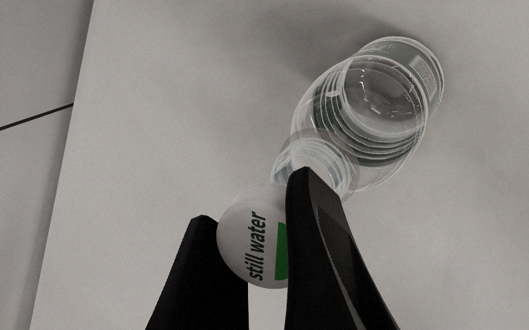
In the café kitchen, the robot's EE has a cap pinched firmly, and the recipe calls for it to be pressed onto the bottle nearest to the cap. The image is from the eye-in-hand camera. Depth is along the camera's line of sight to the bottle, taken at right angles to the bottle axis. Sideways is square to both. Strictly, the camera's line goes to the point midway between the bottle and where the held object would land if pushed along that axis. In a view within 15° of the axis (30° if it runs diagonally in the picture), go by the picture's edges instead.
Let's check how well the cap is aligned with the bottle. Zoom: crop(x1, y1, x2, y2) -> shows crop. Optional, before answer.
crop(190, 130, 380, 320)
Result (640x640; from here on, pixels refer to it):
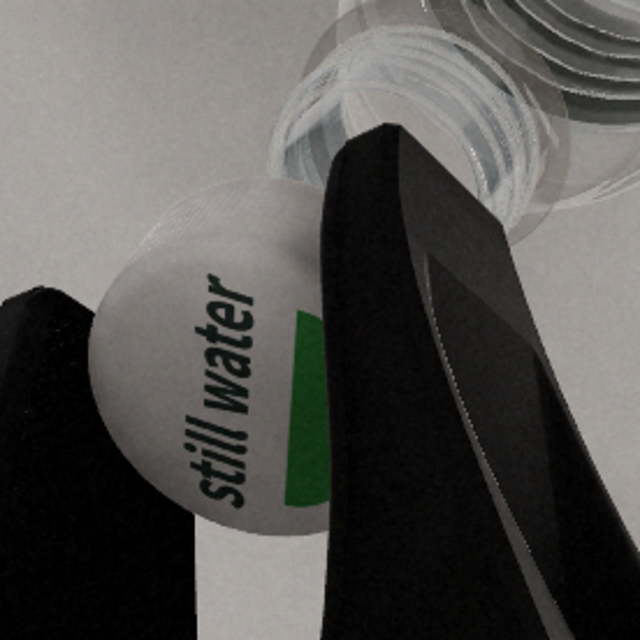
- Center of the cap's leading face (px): (285, 327)
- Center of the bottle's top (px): (374, 191)
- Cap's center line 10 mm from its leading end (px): (252, 384)
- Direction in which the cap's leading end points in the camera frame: [0.32, -0.40, 0.86]
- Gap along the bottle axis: 22.3 mm
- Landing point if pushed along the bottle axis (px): (370, 230)

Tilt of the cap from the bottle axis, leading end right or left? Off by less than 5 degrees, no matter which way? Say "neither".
Left

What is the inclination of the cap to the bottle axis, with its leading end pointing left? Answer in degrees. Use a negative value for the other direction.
6.1

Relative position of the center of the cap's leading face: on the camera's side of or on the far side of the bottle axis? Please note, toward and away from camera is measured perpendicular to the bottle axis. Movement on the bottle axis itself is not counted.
Far side

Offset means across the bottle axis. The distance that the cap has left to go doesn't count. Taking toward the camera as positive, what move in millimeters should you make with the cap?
4.0 mm
